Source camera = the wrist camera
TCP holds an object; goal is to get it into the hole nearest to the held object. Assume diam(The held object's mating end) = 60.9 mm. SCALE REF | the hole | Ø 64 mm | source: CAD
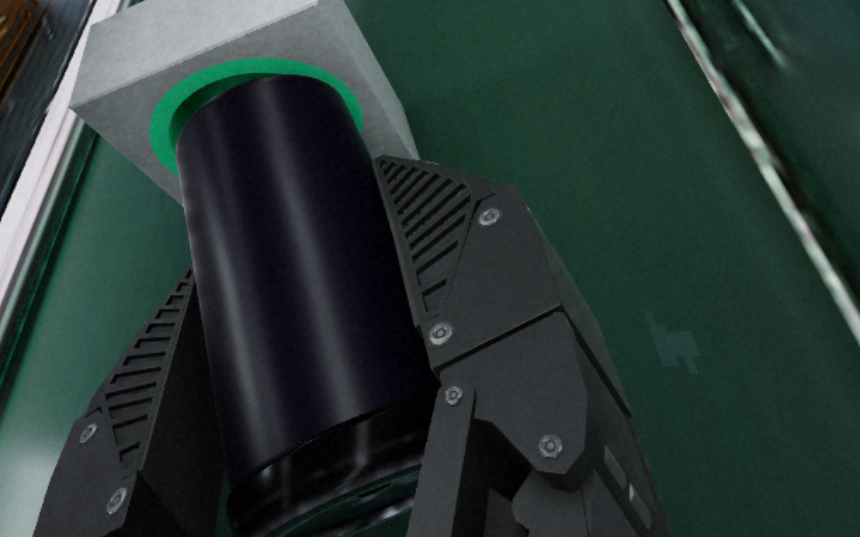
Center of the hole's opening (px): (257, 134)
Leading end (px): (263, 135)
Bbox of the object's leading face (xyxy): [174, 73, 346, 188]
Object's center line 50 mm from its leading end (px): (308, 279)
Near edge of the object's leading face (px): (260, 76)
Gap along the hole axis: 7.5 mm
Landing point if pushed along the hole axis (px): (262, 118)
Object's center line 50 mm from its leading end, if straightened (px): (274, 283)

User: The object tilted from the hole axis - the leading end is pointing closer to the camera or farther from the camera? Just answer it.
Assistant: Closer

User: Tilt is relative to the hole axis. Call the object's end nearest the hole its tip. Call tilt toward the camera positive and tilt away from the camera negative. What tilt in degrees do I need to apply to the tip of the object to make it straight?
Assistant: -2°

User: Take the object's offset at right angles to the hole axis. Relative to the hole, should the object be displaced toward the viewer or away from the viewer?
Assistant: Away from the viewer

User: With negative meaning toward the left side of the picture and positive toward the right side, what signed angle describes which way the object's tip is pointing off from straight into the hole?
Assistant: -11°

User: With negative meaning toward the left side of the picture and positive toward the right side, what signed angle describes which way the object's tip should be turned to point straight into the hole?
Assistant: +11°
